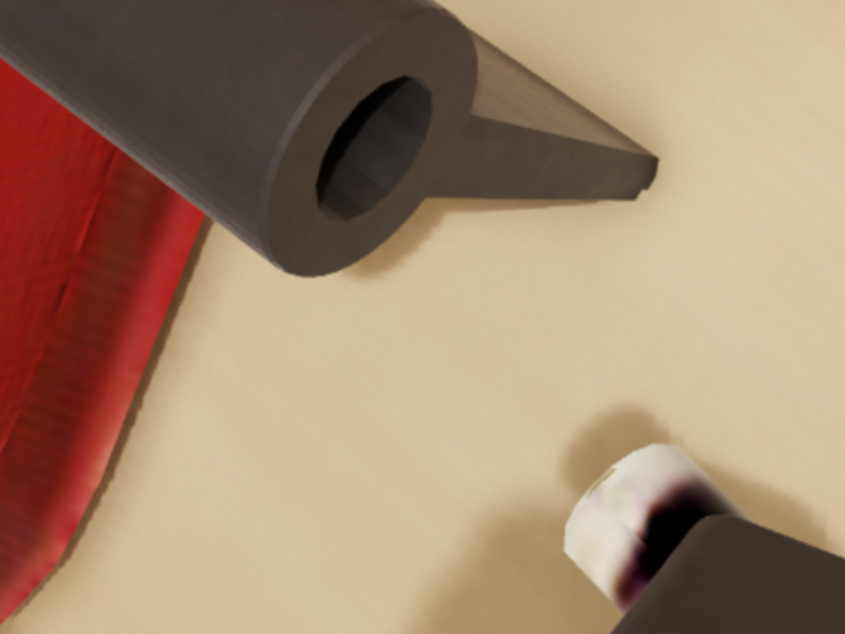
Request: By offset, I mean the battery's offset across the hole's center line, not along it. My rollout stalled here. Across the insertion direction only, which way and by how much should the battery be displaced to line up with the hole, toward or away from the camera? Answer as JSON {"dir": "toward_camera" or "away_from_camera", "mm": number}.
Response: {"dir": "away_from_camera", "mm": 4}
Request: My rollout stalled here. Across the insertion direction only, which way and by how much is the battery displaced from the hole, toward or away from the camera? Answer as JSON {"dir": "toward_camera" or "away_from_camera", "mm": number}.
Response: {"dir": "toward_camera", "mm": 4}
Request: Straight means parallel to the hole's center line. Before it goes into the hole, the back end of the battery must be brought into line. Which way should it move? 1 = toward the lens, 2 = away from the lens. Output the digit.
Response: 2
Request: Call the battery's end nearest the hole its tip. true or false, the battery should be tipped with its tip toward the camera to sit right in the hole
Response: true
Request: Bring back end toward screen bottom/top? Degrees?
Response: Toward screen top, 8°
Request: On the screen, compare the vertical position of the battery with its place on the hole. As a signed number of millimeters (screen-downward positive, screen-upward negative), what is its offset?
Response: +9 mm
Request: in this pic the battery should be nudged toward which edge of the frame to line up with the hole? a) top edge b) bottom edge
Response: a
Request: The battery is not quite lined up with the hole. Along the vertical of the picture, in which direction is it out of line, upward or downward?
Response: Downward
